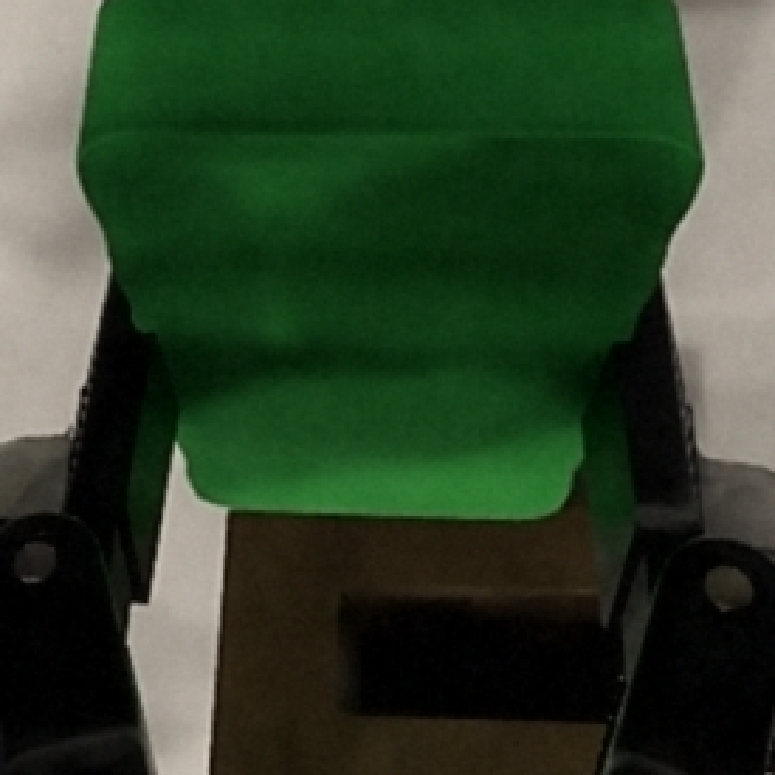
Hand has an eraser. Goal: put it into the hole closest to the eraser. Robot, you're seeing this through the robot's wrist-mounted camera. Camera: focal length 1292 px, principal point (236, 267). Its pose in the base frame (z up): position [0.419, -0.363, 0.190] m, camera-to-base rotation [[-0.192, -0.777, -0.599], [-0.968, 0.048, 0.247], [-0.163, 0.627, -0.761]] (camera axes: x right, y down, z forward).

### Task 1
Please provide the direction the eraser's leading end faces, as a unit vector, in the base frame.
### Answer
[-0.91, 0.15, -0.38]
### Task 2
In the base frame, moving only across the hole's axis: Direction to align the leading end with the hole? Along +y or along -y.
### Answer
-y
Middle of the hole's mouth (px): (501, 652)
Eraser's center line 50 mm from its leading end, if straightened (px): (315, 321)
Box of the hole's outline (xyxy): [334, 585, 681, 727]
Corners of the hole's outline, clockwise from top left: (338, 585), (670, 589), (681, 727), (334, 713)
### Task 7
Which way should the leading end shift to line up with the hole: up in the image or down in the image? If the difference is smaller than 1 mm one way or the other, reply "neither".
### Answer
Down
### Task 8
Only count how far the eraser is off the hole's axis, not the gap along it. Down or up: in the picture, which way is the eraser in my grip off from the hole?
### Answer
up
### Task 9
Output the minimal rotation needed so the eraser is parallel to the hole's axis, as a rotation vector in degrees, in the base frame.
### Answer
[-4, -2, 8]
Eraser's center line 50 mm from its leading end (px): (378, 309)
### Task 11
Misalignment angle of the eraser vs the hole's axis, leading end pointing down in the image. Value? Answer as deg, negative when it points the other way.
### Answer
+1
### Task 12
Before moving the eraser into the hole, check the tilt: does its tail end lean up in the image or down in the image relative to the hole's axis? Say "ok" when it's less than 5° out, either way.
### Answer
ok
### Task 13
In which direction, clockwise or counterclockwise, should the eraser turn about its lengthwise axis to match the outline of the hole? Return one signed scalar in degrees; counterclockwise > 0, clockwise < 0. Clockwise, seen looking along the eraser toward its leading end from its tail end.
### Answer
-1
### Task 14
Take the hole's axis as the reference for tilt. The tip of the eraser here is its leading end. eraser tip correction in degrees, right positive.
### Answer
9
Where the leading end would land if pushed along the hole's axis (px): (404, 514)
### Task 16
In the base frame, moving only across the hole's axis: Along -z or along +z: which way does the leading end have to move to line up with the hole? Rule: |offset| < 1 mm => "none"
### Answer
+z
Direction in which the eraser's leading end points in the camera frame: [0.09, 0.48, 0.87]
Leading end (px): (375, 452)
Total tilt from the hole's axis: 9°
